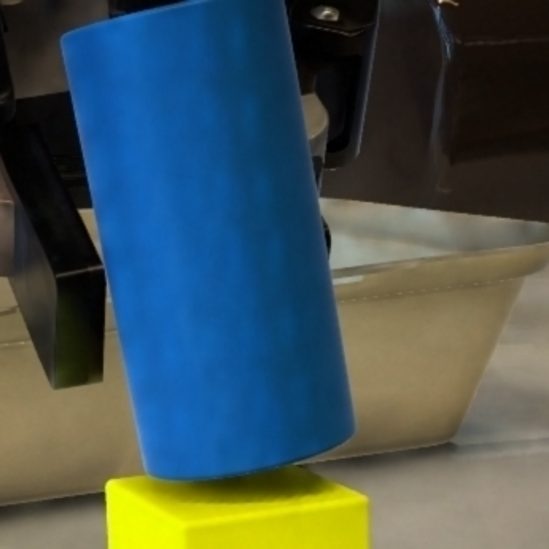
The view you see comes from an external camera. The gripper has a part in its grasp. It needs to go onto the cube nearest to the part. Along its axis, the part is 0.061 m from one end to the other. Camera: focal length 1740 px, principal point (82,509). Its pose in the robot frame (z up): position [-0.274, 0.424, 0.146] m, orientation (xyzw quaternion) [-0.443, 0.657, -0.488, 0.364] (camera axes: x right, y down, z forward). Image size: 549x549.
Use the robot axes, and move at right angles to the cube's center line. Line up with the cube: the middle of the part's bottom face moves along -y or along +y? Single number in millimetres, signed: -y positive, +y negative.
-4

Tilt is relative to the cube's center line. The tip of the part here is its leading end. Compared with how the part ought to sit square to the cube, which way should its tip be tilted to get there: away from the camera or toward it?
Away from the camera

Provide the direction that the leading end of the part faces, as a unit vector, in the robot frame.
[-0.11, -0.14, -0.99]

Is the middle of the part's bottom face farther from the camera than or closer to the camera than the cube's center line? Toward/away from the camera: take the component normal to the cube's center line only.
farther

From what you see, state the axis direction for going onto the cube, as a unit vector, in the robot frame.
[0.00, 0.00, -1.00]

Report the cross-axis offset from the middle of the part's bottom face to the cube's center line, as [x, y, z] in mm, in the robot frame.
[-1.9, 3.7, 0.0]

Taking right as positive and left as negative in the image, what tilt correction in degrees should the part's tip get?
-10°

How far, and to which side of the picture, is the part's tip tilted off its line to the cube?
10° to the right

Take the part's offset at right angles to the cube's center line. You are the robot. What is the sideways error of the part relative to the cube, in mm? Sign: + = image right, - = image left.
+3 mm

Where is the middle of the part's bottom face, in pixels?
(250,452)

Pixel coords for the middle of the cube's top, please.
(233,486)

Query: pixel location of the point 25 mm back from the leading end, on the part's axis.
(216,276)

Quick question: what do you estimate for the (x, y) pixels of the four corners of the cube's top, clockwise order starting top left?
(102,477), (279,454), (373,496), (179,524)

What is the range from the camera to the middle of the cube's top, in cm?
24.2 cm

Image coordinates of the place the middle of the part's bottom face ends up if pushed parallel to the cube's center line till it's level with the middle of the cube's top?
(251,480)

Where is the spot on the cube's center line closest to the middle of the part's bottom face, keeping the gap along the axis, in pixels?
(232,458)

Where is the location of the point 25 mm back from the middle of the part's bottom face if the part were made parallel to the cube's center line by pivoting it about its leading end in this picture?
(246,273)
